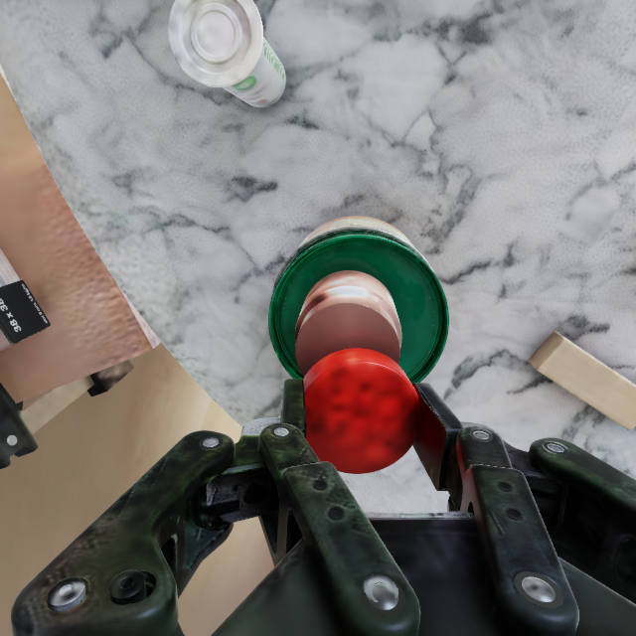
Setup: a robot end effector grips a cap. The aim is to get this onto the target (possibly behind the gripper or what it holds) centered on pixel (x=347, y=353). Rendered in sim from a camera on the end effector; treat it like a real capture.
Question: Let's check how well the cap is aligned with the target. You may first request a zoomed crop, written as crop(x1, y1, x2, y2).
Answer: crop(190, 210, 470, 490)
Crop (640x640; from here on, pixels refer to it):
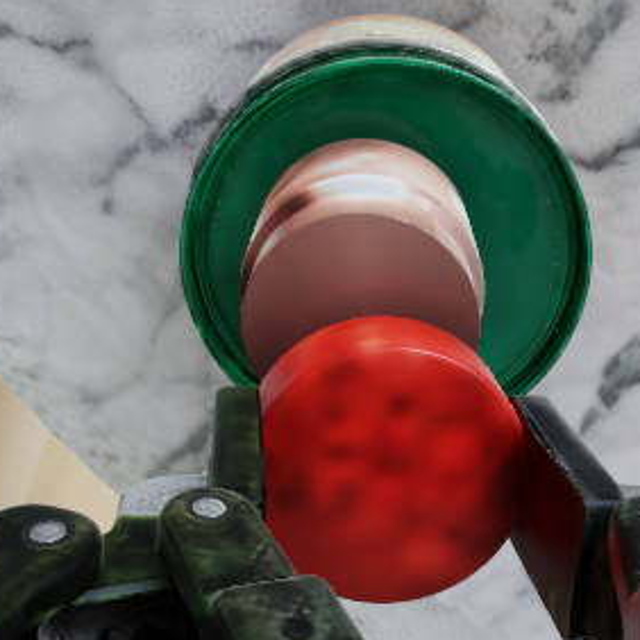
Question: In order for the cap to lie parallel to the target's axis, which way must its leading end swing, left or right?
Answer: Right
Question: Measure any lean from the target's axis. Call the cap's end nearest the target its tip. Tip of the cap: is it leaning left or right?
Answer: Left.
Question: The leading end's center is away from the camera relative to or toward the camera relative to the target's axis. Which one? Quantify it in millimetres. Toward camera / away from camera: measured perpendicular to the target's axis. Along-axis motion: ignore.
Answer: Away, 17.8 mm
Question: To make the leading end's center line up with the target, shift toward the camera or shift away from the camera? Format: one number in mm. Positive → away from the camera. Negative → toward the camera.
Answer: -17.8
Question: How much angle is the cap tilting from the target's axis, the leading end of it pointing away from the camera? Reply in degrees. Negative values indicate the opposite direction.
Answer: +3
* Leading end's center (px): [377, 440]
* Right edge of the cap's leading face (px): [508, 437]
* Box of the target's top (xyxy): [241, 212, 479, 434]
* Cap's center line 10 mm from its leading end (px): [385, 469]
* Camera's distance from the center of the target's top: 17.0 cm
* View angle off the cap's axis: 27 degrees
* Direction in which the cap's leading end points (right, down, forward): [-0.05, -0.26, 0.96]
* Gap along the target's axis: 5.8 mm
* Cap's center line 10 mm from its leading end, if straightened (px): [377, 472]
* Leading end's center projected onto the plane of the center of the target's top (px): [377, 424]
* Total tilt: 8 degrees
